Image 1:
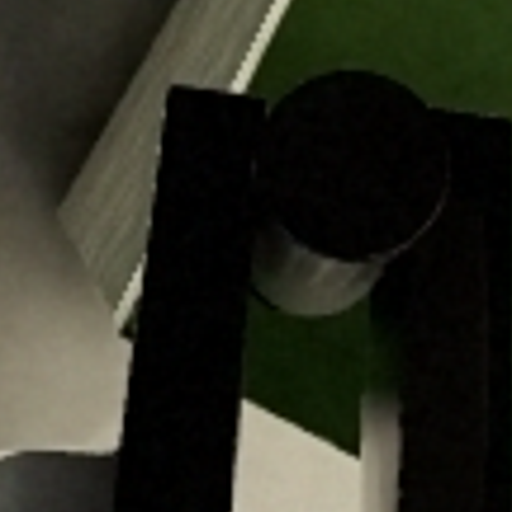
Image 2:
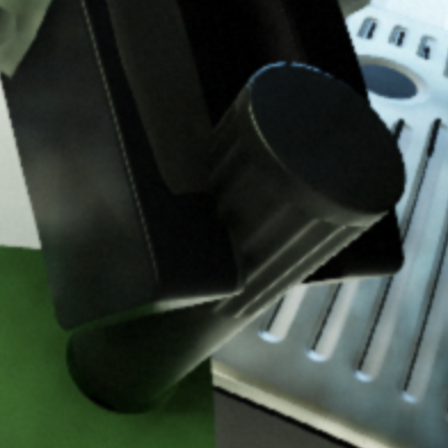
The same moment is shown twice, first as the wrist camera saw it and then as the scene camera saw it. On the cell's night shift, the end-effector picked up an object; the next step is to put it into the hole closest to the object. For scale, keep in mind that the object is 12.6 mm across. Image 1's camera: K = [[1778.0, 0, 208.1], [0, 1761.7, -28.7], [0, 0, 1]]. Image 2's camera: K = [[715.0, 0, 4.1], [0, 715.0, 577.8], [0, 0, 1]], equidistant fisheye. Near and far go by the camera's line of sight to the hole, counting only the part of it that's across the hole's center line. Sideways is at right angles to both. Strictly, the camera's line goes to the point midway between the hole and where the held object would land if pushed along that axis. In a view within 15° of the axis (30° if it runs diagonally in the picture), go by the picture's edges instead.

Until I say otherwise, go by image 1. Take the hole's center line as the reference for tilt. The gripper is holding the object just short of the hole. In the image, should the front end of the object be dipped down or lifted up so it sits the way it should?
up

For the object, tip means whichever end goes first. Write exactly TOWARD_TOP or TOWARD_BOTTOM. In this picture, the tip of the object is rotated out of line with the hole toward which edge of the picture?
TOWARD_BOTTOM

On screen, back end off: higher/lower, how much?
Higher, 7°

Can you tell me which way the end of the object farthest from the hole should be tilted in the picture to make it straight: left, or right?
Right

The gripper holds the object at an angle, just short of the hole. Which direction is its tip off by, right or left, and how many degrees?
Right, 3 degrees
